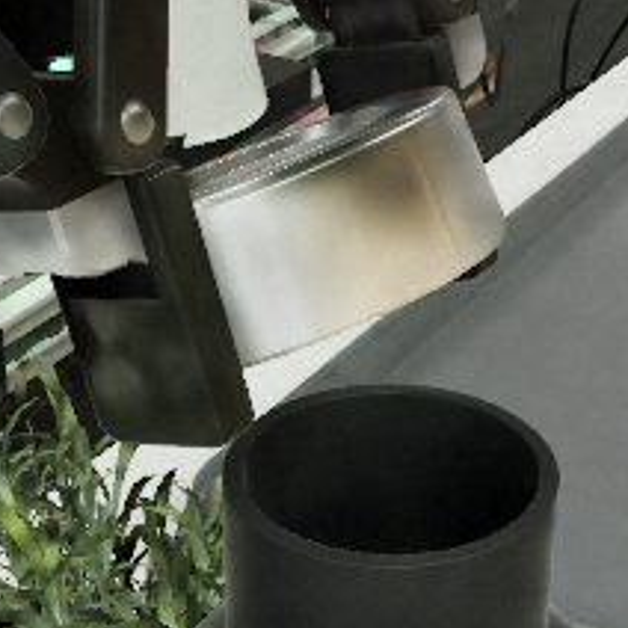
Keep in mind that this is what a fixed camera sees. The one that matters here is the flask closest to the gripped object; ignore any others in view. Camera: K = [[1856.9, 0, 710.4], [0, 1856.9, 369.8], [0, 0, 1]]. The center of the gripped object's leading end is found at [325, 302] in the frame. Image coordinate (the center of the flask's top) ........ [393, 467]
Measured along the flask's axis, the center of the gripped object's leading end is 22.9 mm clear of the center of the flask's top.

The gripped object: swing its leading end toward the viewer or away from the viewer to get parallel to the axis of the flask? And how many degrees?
away, 17°

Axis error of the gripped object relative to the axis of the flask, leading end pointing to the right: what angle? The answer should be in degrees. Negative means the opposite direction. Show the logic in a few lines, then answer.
Leading end at [325, 302]
20 mm back along its center line: [269, 173]
If it were straight, that would be at [326, 175]
The difference has a component of 58.5 px to the left
At about 7.3 px/mm, that's 58.5 / 7.3 = 8.0 mm
Its tail end leans asin(8.0 / 20) = 24° that way, so its leading end points to the right
So: 24

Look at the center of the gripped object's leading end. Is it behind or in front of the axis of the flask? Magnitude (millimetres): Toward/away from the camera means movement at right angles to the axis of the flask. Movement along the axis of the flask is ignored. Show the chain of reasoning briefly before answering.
Leading end at [325, 302], flask at [393, 467]
Gap along the axis ≈ 22.9 mm
Pushed straight on, it lands at [324, 436]
Its miss has a component of 29.9 px away from the viewer
Scale that way ≈ 3.63 px/mm
Offset = 29.9 / 3.63 = 8.2 mm
So: behind, 8.2 mm

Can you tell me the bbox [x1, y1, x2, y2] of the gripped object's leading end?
[135, 224, 510, 389]

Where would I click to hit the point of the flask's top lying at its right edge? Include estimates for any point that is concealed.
[561, 468]

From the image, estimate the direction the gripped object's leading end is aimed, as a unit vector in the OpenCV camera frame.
[0.34, 0.90, 0.27]

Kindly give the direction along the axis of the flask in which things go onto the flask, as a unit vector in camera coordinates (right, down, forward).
[-0.11, 0.86, 0.49]
